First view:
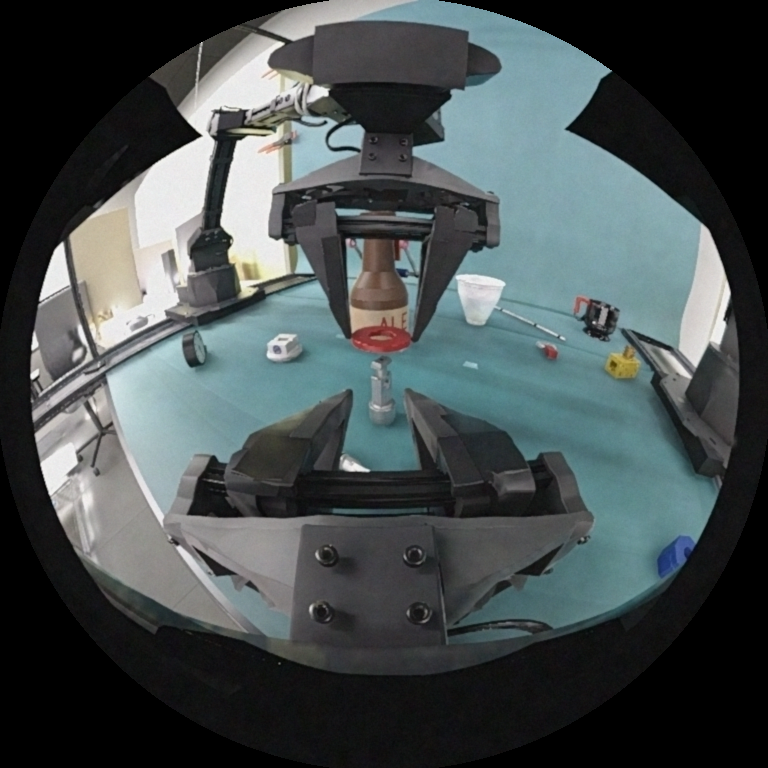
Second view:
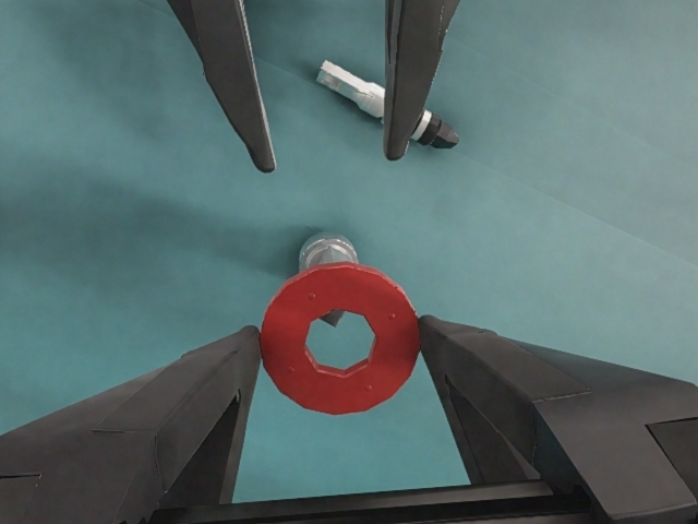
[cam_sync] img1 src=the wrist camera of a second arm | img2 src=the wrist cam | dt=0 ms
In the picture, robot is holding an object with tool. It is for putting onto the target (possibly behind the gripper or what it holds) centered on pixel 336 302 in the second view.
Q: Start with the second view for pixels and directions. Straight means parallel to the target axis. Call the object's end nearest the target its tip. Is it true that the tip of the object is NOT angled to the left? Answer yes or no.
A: yes

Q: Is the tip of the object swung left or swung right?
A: It's swung right.

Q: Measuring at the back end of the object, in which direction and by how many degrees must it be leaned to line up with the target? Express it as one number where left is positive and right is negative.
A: -2°

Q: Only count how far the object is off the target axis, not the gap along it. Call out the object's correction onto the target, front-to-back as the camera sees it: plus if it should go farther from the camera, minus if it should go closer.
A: -5.8 mm

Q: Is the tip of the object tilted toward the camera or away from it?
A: toward

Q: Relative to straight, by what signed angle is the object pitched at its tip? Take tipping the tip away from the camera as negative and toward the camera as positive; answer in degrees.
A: +2°

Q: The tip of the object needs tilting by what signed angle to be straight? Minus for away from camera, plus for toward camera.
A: -2°
